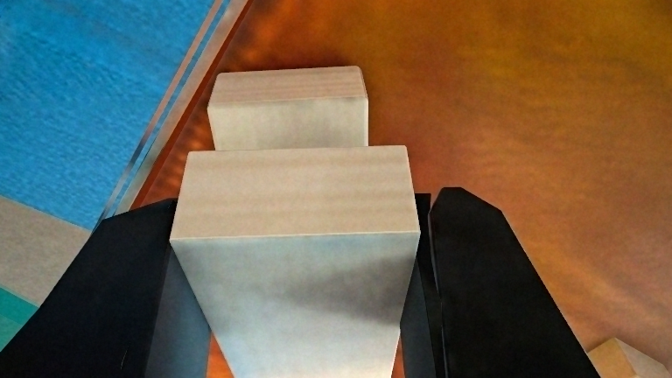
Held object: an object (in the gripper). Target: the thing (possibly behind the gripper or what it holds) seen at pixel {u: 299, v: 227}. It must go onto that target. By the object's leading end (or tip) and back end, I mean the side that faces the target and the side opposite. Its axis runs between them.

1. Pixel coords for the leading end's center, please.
(309, 265)
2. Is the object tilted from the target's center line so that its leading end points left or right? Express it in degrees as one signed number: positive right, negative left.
1
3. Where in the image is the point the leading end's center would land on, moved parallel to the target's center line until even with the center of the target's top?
(307, 199)
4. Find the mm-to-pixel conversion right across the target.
4.6
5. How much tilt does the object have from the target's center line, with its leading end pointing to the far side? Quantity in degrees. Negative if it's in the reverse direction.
-13
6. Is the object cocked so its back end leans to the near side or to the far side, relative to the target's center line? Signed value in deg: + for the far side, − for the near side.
13
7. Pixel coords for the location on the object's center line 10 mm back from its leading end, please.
(308, 317)
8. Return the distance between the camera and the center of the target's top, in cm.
11.1 cm
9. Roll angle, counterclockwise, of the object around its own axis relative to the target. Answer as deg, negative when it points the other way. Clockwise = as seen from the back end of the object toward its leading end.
-1
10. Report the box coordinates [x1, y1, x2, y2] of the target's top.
[203, 95, 370, 321]
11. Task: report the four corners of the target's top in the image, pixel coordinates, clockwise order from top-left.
(203, 104), (370, 95), (368, 313), (249, 321)
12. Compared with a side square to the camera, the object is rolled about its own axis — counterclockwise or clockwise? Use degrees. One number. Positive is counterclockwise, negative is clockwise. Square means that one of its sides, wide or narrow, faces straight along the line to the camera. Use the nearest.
3
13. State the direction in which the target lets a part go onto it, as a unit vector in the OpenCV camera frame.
[-0.06, -0.60, 0.80]
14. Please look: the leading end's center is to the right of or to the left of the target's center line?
Right
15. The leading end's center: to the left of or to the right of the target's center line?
Right
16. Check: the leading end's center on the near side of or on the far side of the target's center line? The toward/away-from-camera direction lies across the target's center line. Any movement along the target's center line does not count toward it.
Near side
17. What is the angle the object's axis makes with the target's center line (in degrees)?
13°
